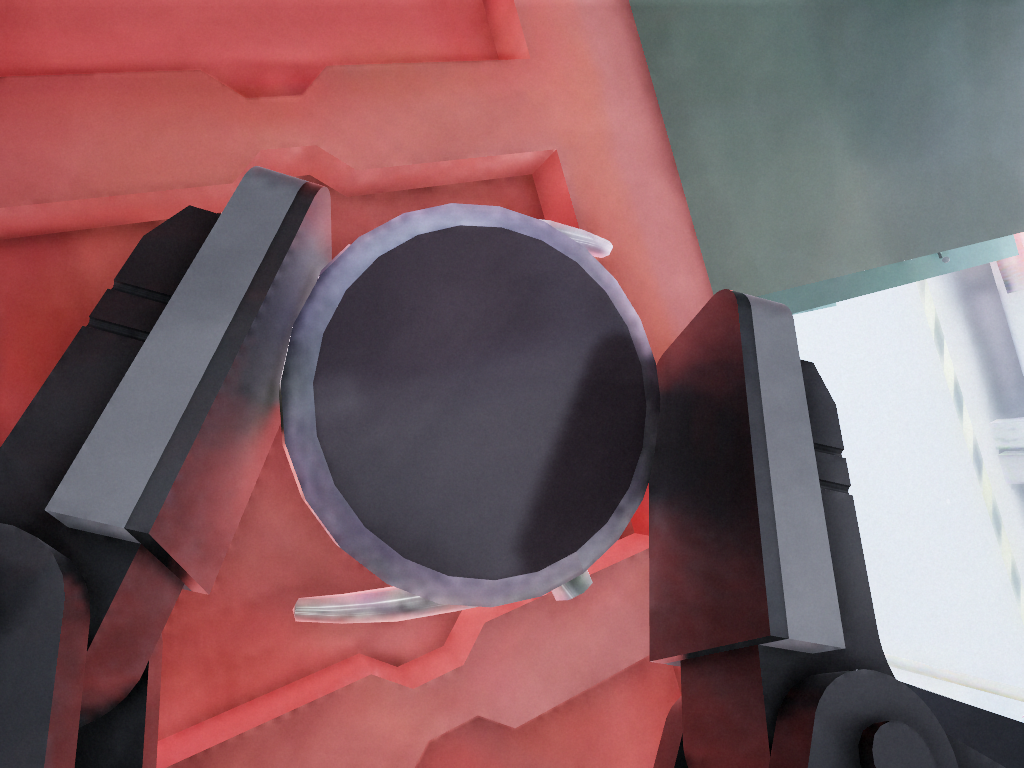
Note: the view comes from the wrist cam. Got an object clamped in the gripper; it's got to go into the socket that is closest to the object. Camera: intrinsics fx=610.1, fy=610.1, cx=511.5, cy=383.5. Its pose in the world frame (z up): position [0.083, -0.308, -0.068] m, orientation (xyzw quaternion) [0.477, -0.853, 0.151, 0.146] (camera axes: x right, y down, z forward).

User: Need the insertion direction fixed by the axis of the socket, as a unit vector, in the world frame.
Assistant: [0.00, 0.00, -1.00]
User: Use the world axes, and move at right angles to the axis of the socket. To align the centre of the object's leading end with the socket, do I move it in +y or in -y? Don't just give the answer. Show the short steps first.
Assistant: Move right ≈ -10.3 mm, along [-0.55, -0.84, 0.00]
Move down in the image ≈ -0.2 mm, along [-0.84, 0.55, 0.00]
y: -10.3 × -0.84 + -0.2 × 0.55 = 8.5 mm
Final answer: +y
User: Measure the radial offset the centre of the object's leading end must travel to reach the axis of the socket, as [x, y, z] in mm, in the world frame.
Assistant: [5.8, 8.5, 0.0]
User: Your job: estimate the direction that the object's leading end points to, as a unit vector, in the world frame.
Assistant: [-0.01, 0.01, -1.00]
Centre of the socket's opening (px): (363, 411)
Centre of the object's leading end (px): (468, 405)
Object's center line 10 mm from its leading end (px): (496, 396)
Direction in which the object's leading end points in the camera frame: [-0.39, 0.13, 0.91]
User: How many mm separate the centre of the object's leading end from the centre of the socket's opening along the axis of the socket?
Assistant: Unclear when looking along the axis: roughly 9 to 20 mm. A look from the side would settle it.
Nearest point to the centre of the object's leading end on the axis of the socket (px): (387, 400)
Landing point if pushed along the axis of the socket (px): (431, 415)
